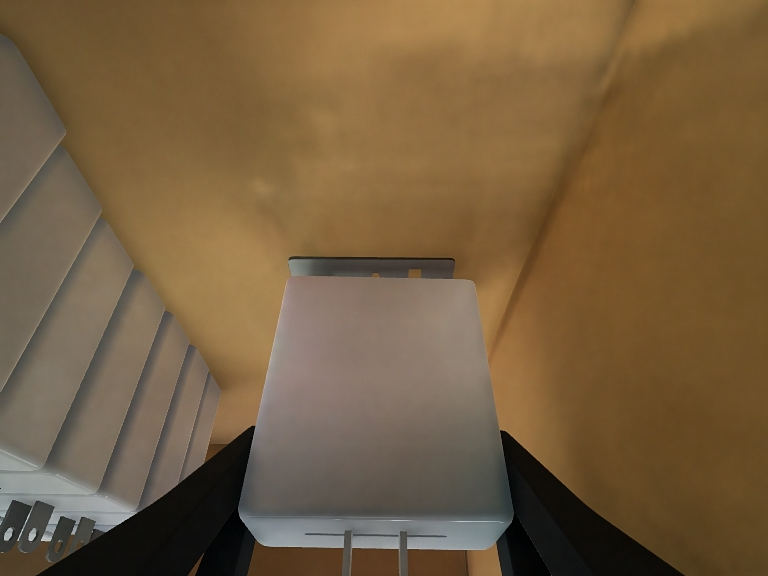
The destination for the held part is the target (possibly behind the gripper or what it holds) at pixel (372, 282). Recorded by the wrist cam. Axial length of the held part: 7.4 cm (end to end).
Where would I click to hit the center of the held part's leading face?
(380, 306)
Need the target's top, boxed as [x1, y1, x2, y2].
[285, 258, 456, 304]
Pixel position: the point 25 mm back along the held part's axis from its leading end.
(379, 379)
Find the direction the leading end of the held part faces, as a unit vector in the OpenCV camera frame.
[0.01, -0.74, 0.67]
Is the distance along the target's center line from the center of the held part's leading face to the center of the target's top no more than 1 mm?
no
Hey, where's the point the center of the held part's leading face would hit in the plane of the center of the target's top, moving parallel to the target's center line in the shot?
(381, 277)
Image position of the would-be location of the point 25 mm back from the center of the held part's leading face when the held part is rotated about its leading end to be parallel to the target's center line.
(379, 383)
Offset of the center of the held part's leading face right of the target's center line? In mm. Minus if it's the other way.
2.8
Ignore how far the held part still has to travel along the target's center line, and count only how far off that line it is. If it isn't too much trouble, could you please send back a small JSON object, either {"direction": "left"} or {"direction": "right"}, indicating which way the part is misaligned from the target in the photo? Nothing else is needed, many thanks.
{"direction": "right"}
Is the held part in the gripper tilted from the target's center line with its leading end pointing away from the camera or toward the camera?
away
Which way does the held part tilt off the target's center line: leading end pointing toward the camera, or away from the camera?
away
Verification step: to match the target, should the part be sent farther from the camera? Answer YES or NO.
YES
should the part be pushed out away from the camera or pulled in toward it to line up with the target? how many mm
pushed out away from the camera, 2.7 mm
